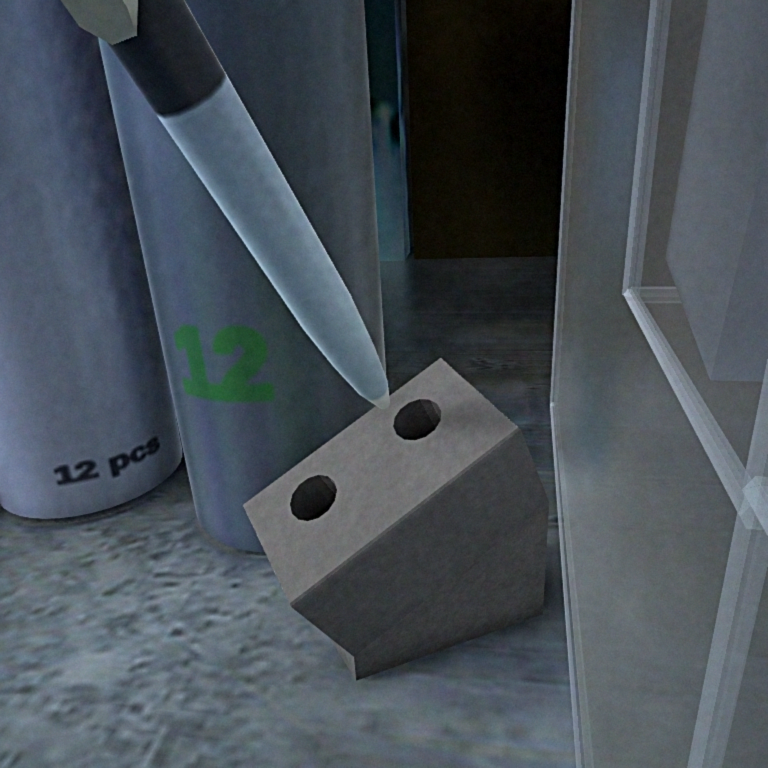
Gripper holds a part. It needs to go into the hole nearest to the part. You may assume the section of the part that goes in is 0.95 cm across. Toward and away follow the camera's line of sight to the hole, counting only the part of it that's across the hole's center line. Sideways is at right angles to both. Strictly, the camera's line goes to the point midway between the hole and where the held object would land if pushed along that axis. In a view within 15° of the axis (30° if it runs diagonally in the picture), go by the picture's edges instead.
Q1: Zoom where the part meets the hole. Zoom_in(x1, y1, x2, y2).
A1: zoom_in(280, 300, 480, 500)
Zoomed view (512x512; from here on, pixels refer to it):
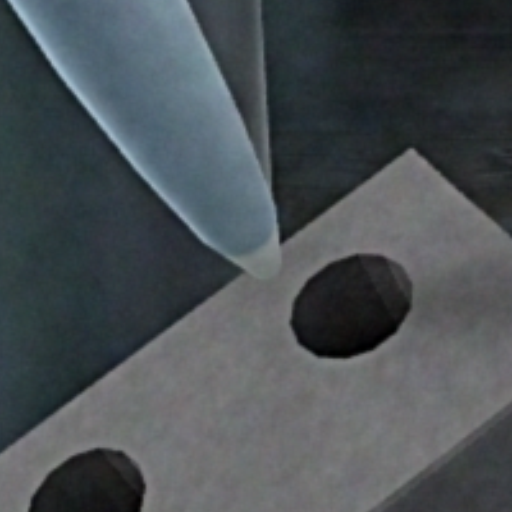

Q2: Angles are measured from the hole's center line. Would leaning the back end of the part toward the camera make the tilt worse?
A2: Yes

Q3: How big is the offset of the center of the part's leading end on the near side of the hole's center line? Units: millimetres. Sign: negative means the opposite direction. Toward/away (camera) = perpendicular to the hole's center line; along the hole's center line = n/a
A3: -1.9

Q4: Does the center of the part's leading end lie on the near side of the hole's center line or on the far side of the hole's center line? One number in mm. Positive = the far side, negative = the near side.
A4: +1.9

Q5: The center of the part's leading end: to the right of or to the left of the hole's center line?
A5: left

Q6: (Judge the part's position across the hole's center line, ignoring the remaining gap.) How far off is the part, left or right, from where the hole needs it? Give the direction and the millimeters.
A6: 4.5 mm left

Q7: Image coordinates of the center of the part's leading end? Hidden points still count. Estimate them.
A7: (267, 267)

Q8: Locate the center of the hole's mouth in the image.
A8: (350, 305)

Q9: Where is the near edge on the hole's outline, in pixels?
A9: (377, 347)

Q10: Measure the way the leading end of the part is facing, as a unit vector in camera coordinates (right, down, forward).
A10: [0.35, 0.58, 0.74]

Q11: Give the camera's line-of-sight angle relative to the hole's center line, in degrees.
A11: 42°

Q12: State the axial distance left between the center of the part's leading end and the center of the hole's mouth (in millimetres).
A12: 7.4 mm

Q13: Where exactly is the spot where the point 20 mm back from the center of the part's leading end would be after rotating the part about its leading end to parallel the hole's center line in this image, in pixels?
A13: (168, 108)

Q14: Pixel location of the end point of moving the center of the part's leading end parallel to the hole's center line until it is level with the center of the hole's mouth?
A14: (298, 317)

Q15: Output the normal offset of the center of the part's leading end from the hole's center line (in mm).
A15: 4.9 mm

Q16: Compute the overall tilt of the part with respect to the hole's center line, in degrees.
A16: 4°
